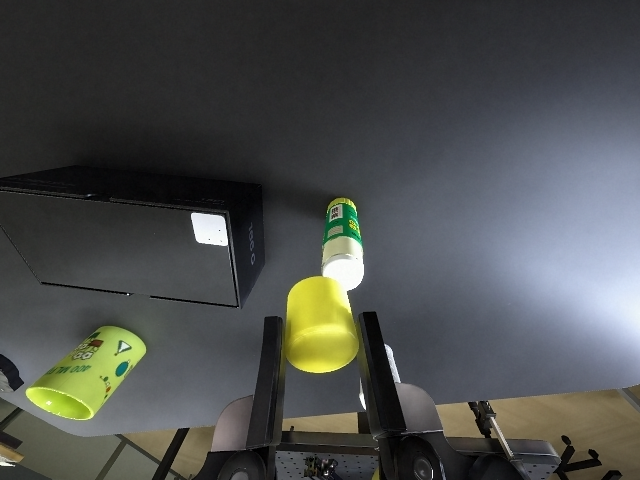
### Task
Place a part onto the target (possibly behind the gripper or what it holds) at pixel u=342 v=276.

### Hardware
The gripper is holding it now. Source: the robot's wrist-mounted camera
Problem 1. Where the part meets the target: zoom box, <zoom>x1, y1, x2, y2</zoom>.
<zoom>250, 200, 420, 370</zoom>
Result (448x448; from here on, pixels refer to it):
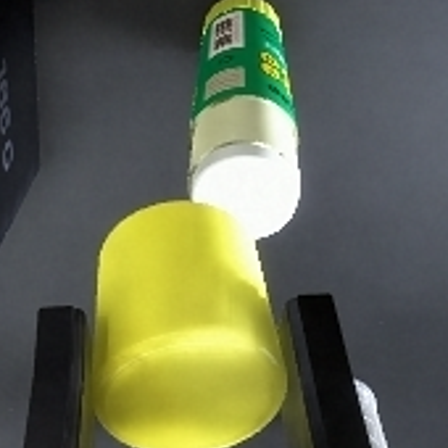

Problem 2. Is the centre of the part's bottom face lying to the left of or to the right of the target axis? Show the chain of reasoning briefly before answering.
Leading end at [178, 262], target at [243, 200]
Gap along the axis ≈ 23.8 mm
Pushed straight on, it lands at [187, 189]
Its miss has a component of 56.6 px left
Scale that way ≈ 4.3 px/mm
Offset = 56.6 / 4.3 = 13.2 mm
=> Left

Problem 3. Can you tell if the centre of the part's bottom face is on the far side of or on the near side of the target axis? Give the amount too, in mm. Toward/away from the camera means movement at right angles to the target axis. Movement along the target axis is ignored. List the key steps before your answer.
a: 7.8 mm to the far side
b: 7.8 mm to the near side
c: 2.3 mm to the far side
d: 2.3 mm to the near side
Leading end at [178, 262], target at [243, 200]
Gap along the axis ≈ 23.8 mm
Pushed straight on, it lands at [187, 189]
Its miss has a component of 7.9 px to the near side
Scale that way ≈ 3.44 px/mm
Offset = 7.9 / 3.44 = 2.3 mm
=> d

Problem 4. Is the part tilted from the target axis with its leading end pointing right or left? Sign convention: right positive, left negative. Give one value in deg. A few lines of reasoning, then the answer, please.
Leading end at [178, 262]
20 mm back along its center line: [186, 350]
If it were straight, that would be at [167, 349]
The difference has a component of 18.8 px right
At about 6.02 px/mm, that's 18.8 / 6.02 = 3.1 mm
Its back end leans asin(3.1 / 20) = 9° that way, so its leading end points left
=> -9

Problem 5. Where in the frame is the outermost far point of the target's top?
[240, 241]

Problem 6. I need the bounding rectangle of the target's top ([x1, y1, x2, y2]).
[190, 155, 298, 241]

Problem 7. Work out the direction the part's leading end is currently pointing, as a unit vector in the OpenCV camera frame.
[-0.07, -0.49, 0.87]
